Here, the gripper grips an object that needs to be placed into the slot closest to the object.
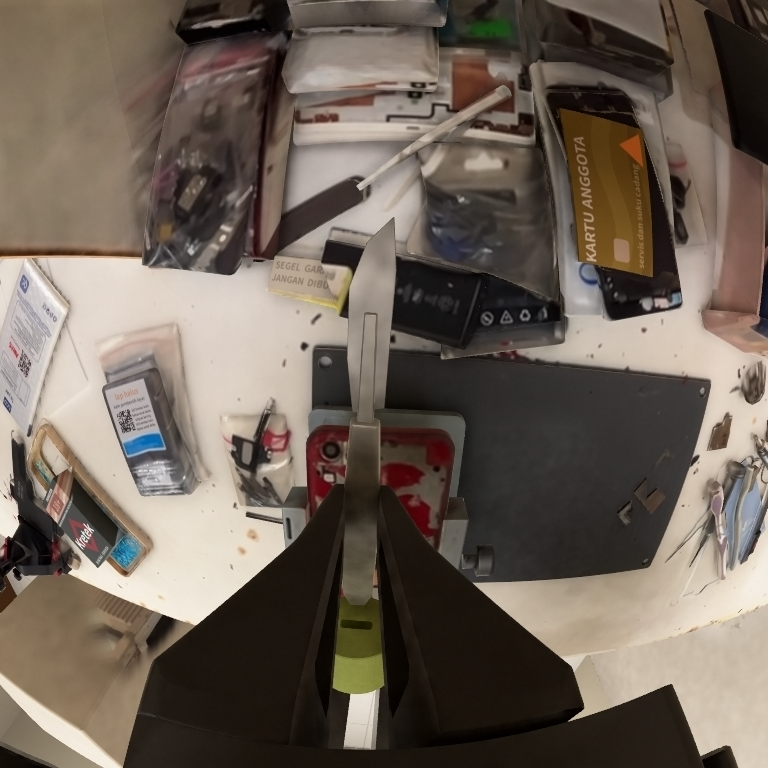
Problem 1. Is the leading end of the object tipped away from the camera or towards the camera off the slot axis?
Away

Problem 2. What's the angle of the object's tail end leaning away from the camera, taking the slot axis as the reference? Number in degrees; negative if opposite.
-18.3

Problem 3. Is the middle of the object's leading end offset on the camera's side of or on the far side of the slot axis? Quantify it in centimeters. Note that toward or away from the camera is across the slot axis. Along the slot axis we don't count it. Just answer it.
1.0 cm to the far side

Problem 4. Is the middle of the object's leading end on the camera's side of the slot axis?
No

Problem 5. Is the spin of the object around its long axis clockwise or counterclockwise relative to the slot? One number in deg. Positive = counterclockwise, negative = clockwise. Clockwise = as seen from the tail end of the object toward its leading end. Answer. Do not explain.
-0.2
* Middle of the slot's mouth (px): x=356, y=624
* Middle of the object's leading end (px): x=357, y=602
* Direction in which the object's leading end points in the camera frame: [-0.07, 0.84, 0.54]
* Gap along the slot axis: 0.4 cm
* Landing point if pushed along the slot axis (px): x=357, y=608
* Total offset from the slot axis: 1.0 cm
